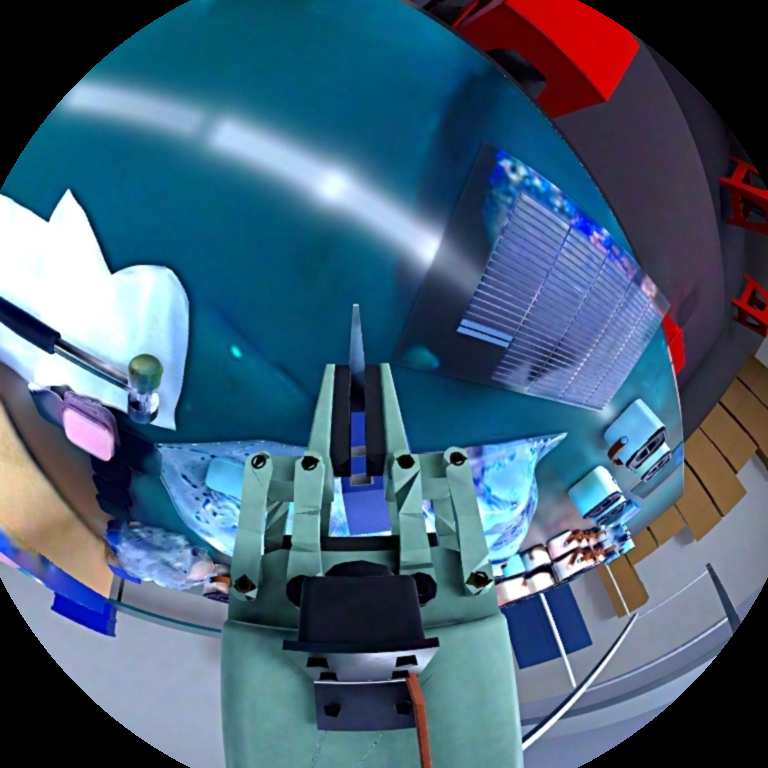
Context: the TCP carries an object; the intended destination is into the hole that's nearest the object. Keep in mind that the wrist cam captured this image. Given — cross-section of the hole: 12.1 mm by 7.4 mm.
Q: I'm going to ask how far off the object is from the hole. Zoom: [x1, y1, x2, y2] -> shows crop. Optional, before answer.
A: [300, 370, 430, 500]
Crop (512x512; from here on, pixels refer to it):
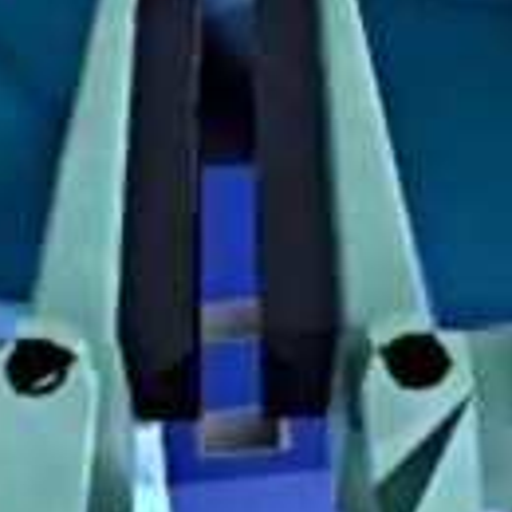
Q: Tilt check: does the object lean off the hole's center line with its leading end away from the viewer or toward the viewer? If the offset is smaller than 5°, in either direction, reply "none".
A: none
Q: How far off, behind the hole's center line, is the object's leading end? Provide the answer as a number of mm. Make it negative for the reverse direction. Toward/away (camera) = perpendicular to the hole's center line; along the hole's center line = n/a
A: +2
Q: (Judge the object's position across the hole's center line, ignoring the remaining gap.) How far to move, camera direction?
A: 2 mm toward the camera.
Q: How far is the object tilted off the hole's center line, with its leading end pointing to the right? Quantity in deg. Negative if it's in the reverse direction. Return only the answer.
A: -1
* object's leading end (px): (229, 157)
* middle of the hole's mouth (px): (227, 321)
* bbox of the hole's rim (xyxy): [188, 300, 268, 343]
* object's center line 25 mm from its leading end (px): (225, 12)
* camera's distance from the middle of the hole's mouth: 18.8 cm
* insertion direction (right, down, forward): [-0.02, 0.79, 0.61]
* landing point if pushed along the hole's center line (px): (238, 312)
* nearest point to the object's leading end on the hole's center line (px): (217, 166)
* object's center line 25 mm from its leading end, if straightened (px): (223, 12)
